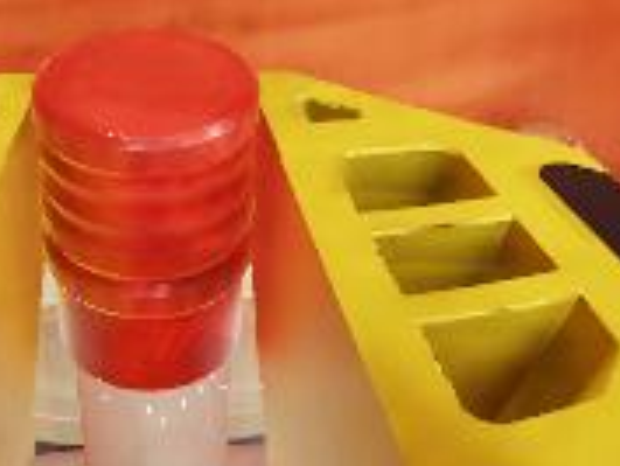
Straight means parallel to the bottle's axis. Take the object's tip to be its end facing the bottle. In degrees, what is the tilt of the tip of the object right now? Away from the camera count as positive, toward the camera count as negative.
+7°

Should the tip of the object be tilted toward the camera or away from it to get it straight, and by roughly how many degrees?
Toward the camera, 7°
